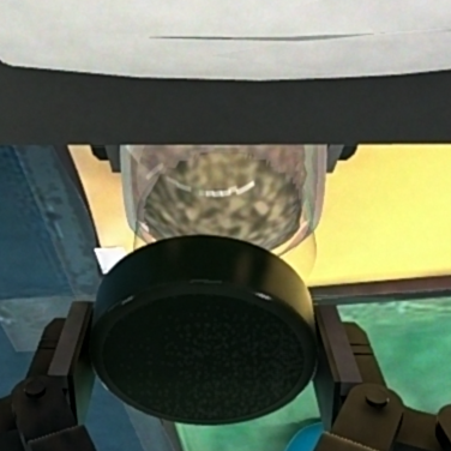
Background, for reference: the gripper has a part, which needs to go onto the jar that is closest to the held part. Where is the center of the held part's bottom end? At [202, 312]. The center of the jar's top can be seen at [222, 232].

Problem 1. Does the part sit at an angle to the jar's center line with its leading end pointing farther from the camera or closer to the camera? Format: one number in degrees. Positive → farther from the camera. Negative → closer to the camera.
+3

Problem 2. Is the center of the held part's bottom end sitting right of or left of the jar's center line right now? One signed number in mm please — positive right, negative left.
-7

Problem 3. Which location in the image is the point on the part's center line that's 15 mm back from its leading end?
[201, 353]

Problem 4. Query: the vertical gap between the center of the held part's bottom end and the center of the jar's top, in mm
34 mm

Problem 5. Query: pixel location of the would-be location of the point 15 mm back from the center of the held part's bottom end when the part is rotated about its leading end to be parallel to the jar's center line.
[201, 354]

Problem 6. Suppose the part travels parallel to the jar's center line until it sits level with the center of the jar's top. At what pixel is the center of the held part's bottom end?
[202, 233]

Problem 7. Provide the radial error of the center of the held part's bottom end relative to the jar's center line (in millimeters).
7 mm
